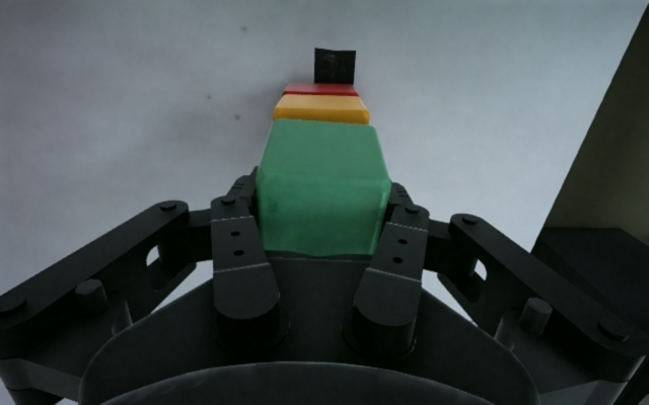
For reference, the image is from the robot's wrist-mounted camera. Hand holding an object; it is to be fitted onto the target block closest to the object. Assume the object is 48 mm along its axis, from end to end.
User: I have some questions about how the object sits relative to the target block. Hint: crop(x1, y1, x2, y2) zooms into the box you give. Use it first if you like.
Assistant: crop(200, 60, 420, 280)
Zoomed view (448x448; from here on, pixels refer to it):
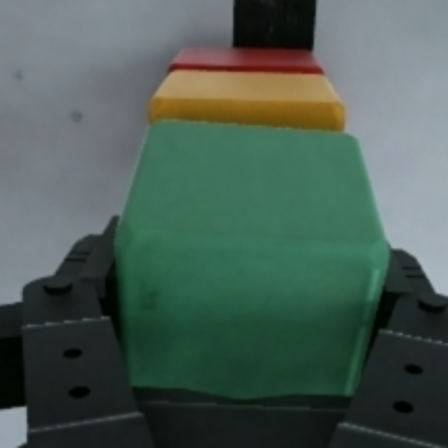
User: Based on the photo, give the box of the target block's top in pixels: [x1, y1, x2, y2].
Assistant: [147, 100, 346, 283]
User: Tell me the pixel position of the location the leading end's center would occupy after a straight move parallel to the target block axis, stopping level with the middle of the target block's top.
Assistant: (247, 205)
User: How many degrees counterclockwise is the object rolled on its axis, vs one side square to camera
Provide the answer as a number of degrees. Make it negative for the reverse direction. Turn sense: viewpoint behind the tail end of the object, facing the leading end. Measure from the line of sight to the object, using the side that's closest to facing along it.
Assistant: -3
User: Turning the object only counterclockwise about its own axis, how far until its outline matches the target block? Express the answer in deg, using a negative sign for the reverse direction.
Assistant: 3
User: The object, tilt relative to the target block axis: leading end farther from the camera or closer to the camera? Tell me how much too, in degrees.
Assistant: closer, 12 deg
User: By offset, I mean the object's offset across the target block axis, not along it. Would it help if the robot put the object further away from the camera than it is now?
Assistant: No
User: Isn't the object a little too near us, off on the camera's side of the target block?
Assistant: No
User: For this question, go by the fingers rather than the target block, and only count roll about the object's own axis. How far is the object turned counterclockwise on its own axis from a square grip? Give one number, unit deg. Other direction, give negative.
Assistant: -2
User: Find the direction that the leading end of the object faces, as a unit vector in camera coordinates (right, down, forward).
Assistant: [0.00, -0.62, 0.78]
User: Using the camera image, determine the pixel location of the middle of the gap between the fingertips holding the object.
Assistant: (245, 267)
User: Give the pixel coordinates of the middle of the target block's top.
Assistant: (245, 197)
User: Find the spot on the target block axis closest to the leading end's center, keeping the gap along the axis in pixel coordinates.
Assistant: (245, 205)
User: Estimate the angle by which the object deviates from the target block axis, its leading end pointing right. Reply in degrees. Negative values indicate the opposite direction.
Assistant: 0
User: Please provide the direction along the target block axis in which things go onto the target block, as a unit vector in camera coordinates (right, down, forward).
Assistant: [-0.01, -0.45, 0.89]
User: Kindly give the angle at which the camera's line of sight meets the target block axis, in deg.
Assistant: 19 deg
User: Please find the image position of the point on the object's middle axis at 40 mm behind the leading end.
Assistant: (245, 319)
